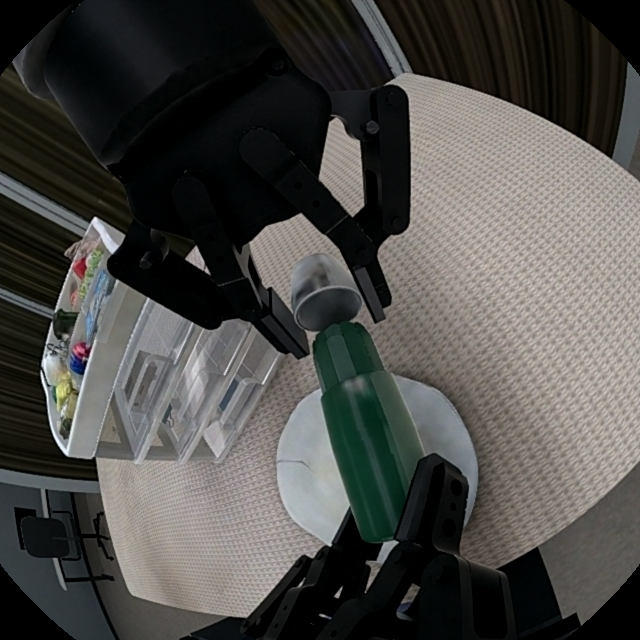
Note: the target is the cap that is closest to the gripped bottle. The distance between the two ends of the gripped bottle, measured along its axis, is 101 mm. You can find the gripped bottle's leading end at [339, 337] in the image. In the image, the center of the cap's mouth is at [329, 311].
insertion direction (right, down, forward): [-0.24, -0.77, 0.59]

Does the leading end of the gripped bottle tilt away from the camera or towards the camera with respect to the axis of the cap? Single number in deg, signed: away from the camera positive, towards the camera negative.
-1
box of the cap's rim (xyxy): [298, 289, 359, 331]

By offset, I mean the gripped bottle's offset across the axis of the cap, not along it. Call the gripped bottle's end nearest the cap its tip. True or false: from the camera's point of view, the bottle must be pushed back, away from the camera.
False

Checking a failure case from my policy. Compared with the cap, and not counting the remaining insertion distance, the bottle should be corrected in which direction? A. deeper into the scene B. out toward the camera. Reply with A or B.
B

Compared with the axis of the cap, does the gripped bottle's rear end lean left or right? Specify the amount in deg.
0°
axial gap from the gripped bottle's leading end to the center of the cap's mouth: 12.9 mm
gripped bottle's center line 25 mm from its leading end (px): [353, 378]
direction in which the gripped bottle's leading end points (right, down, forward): [-0.25, -0.77, 0.58]
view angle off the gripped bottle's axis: 59°
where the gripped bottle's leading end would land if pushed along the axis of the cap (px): [332, 319]
